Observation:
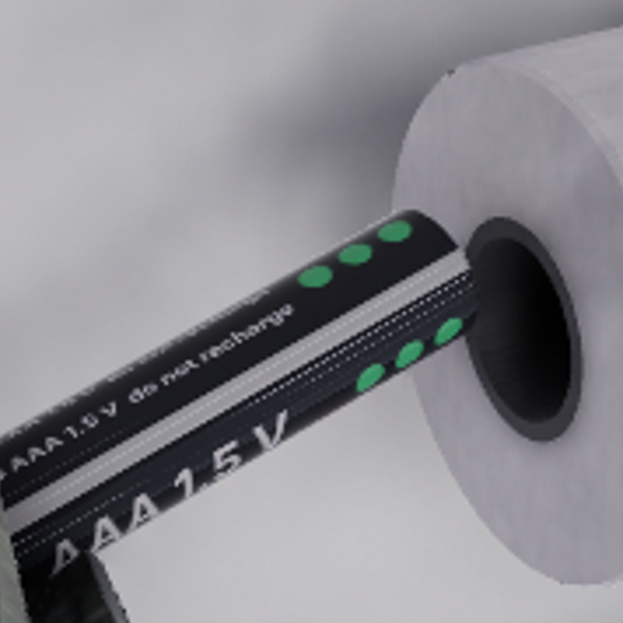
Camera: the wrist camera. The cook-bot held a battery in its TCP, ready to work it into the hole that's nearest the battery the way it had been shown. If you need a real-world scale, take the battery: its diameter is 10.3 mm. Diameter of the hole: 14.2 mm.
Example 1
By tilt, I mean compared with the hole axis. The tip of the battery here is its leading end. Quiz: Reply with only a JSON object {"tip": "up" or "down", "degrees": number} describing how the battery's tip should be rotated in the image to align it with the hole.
{"tip": "down", "degrees": 14}

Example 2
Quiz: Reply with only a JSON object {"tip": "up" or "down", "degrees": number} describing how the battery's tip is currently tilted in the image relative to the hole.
{"tip": "up", "degrees": 14}

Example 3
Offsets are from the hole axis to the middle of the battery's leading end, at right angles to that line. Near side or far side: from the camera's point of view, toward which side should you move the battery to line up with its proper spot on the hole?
Far side

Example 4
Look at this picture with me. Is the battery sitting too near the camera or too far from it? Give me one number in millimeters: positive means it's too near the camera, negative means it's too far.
+1 mm

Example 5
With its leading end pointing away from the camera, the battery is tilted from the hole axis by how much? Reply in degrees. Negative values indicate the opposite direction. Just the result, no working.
1

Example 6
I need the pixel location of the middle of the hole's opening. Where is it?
(518, 330)

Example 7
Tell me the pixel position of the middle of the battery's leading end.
(439, 268)

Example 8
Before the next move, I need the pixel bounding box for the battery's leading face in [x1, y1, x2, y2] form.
[395, 204, 485, 330]

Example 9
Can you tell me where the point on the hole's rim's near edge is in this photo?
(566, 320)

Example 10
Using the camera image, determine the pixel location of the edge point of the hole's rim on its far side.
(474, 340)

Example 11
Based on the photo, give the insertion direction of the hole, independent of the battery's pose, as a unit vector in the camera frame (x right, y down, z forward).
[0.93, -0.26, 0.27]

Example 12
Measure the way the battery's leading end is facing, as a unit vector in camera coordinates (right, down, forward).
[0.83, -0.49, 0.26]

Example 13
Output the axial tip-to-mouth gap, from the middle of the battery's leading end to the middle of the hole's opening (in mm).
6 mm

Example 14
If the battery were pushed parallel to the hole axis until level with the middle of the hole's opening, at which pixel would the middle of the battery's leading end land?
(508, 250)

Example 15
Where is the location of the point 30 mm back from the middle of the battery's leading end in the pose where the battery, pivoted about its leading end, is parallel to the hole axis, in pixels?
(55, 364)
